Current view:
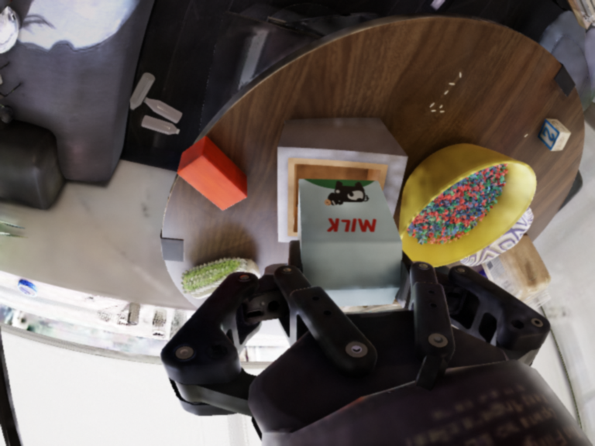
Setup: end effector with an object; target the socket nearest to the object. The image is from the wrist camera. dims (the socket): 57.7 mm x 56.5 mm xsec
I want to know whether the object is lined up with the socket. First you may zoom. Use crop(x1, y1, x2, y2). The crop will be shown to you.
crop(250, 120, 470, 340)
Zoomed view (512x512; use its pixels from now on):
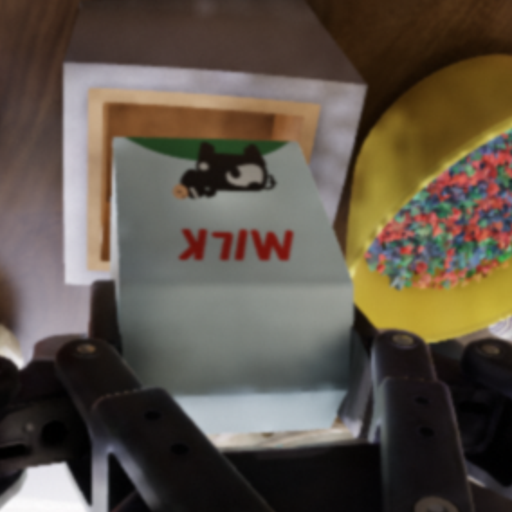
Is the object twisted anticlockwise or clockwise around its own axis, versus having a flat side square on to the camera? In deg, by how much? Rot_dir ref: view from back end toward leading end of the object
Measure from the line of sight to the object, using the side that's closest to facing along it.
Clockwise, 14°
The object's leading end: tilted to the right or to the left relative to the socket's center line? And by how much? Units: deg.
Left, 2°
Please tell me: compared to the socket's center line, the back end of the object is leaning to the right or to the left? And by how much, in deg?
Right, 2°
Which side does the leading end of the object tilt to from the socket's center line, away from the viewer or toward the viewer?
Toward
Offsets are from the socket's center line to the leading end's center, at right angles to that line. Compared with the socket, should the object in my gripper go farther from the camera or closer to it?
It should go closer to the camera.
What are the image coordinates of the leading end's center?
(198, 207)
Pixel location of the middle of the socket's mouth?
(196, 192)
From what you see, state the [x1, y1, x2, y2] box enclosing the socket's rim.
[98, 101, 305, 270]
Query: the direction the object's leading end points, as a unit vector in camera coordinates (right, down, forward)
[-0.02, -0.69, 0.72]
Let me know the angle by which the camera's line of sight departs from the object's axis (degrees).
42°
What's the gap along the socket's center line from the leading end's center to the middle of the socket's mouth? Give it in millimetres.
6.7 mm
